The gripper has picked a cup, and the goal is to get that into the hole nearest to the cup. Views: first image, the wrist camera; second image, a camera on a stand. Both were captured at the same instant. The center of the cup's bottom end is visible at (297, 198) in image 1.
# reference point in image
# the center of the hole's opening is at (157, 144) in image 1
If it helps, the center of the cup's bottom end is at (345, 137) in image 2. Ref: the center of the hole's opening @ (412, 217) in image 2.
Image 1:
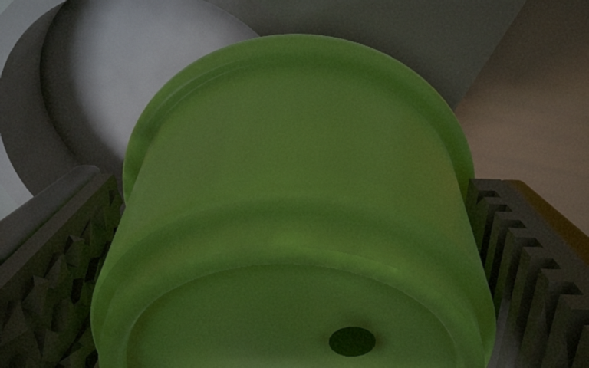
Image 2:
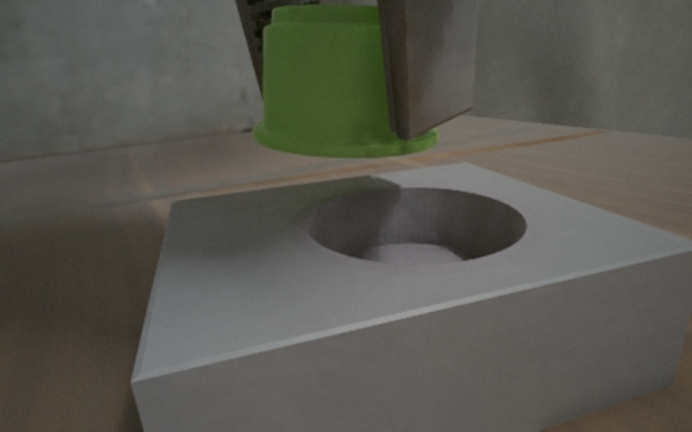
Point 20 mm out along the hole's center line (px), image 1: (132, 211)
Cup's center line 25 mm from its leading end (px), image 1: (292, 336)
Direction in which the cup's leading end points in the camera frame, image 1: [0.03, -0.57, 0.82]
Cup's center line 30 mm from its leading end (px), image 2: (348, 17)
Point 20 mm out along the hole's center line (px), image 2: (412, 136)
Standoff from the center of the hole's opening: 18 mm
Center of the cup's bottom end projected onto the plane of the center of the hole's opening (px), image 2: (348, 198)
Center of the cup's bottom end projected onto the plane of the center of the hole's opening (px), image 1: (293, 141)
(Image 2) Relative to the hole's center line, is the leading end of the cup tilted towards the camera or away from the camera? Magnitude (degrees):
Away, 1°
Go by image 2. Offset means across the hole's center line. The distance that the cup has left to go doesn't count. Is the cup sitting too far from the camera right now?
Yes
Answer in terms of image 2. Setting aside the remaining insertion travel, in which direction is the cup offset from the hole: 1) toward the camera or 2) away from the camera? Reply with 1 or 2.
2
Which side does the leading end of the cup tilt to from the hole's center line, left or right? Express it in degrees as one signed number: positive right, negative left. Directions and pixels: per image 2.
-4
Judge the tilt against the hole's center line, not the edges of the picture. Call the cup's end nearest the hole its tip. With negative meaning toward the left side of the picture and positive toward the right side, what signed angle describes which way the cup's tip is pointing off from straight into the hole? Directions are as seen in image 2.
-4°
